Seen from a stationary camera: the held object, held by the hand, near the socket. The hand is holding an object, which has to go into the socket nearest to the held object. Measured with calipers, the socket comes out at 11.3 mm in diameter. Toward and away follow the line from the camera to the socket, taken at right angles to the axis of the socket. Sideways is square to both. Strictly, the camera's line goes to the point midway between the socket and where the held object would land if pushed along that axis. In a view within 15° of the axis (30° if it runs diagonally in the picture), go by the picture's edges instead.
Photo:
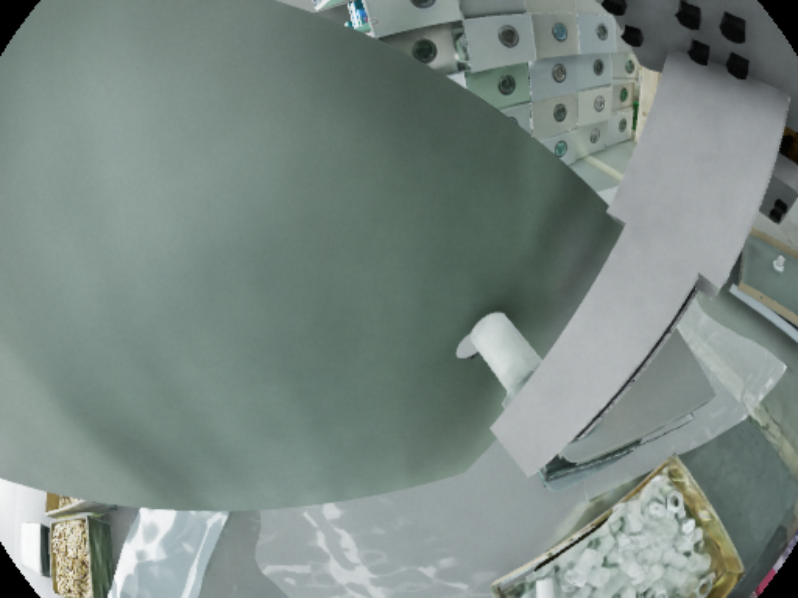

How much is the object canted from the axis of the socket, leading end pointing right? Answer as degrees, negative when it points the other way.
+4
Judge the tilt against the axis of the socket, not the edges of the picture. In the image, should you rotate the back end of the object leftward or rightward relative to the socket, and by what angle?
Rightward, 4°
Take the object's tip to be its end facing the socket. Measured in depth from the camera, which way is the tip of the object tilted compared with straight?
Toward the camera
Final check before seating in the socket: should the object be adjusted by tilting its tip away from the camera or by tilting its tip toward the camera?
It should be adjusted by tilting its tip 8° away from the camera.
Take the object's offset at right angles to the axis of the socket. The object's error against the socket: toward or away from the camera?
Toward
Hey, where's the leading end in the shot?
[486, 326]
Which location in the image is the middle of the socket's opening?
[473, 344]
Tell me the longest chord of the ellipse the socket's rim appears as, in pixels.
41
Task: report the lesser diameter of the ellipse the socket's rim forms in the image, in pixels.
22
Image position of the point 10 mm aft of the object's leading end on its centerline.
[509, 354]
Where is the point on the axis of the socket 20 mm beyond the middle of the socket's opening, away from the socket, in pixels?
[516, 396]
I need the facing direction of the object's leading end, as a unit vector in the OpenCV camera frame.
[-0.41, -0.66, 0.63]
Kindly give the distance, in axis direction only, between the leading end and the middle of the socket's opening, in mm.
2.0
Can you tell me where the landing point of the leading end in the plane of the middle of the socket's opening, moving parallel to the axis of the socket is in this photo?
[482, 321]
